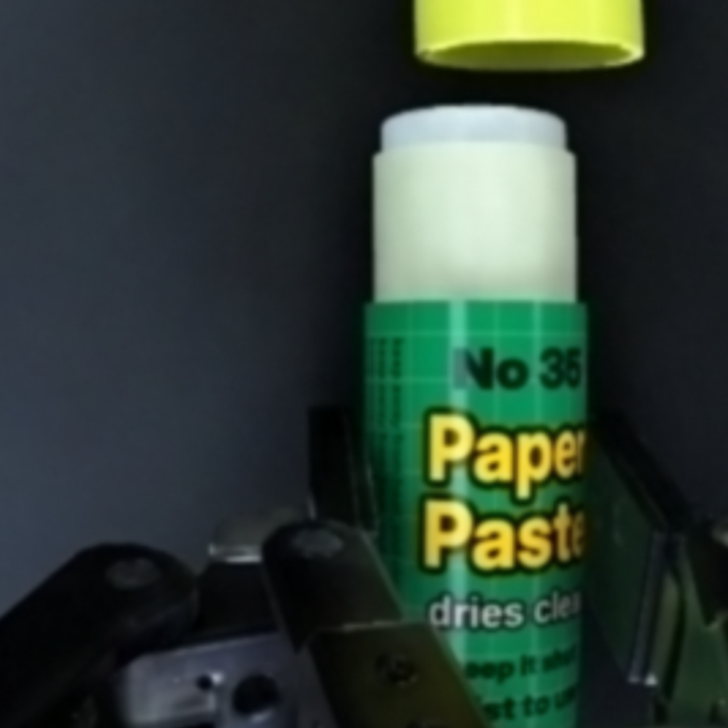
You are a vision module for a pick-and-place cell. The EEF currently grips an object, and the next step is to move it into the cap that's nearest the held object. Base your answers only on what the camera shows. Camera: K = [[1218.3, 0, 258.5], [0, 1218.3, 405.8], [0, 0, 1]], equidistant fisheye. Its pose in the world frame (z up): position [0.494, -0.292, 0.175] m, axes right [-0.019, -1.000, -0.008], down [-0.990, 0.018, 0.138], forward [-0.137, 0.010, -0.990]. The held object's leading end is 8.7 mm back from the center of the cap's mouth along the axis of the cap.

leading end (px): (473, 122)
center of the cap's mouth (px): (529, 55)
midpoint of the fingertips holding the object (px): (463, 472)
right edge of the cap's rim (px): (633, 56)
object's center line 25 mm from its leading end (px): (475, 306)
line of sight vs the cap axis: 81.8°
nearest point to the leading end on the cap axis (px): (531, 120)
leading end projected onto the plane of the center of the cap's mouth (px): (471, 58)
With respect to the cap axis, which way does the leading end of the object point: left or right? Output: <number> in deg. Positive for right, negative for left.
-0.1
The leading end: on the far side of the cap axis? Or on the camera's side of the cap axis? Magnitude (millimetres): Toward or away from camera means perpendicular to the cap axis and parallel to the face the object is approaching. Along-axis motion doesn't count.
Can't tell exactly from this view: somewhere between 7.0 mm to the camera's side and 4.0 mm to the far side. I'd look again from closer, or from another side.
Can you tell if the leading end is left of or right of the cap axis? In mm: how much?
7.8 mm left
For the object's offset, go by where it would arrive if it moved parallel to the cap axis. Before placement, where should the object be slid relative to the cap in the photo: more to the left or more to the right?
It should be slid more to the right.
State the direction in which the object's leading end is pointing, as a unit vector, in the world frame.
[1.00, -0.02, -0.09]
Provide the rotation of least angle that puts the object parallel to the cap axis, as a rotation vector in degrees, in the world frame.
[0, -5, 1]
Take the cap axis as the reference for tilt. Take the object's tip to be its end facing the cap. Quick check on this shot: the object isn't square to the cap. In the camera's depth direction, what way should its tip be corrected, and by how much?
Toward the camera, 5.4°
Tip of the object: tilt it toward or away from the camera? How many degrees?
Toward, 5.4°
